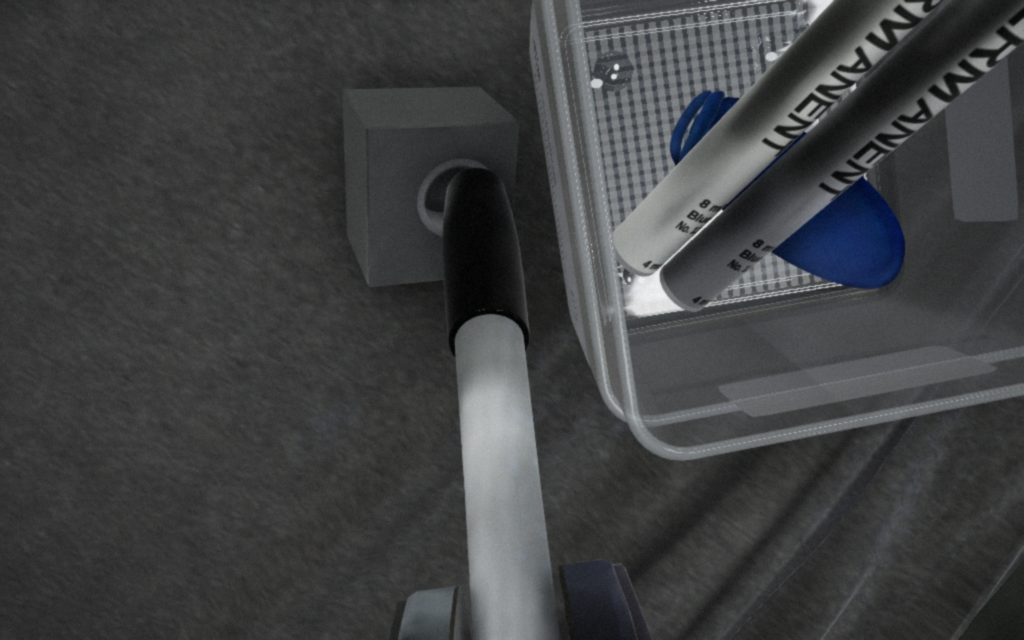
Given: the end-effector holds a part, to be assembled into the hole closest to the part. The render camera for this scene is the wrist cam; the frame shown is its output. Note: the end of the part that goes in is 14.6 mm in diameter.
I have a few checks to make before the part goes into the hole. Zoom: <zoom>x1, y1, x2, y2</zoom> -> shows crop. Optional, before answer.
<zoom>350, 90, 610, 350</zoom>
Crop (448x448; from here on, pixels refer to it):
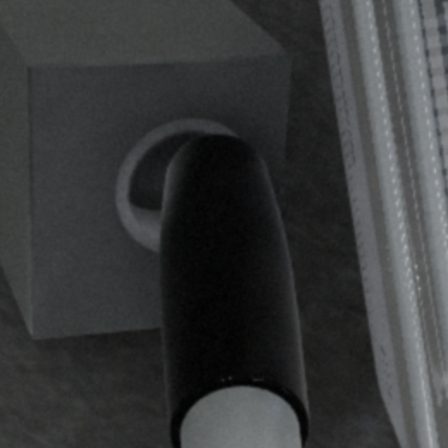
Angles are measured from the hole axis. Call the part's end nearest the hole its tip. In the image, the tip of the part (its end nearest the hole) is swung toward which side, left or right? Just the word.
right
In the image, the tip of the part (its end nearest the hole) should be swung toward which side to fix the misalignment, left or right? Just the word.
left
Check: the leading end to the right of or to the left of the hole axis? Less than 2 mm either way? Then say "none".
right
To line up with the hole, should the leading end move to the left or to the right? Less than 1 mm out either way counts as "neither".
left
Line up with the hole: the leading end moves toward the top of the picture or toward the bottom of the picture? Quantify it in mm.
3 mm down
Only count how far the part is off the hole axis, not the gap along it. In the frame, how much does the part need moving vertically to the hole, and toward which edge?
3 mm, toward the bottom edge
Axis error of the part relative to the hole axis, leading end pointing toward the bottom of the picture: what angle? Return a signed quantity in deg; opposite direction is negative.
-7
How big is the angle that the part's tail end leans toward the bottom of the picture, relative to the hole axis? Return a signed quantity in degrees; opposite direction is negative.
7
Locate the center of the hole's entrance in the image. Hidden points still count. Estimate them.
[186, 188]
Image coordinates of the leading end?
[216, 175]
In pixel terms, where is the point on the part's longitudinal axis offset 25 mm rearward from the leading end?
[226, 283]
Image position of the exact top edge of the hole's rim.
[184, 131]
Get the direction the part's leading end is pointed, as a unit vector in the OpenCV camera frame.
[-0.08, -0.62, 0.78]
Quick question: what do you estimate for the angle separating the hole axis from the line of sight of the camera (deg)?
27
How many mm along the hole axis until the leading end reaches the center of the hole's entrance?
3 mm
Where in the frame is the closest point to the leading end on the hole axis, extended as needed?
[194, 198]
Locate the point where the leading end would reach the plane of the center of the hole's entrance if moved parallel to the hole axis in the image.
[209, 165]
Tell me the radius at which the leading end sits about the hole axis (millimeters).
4
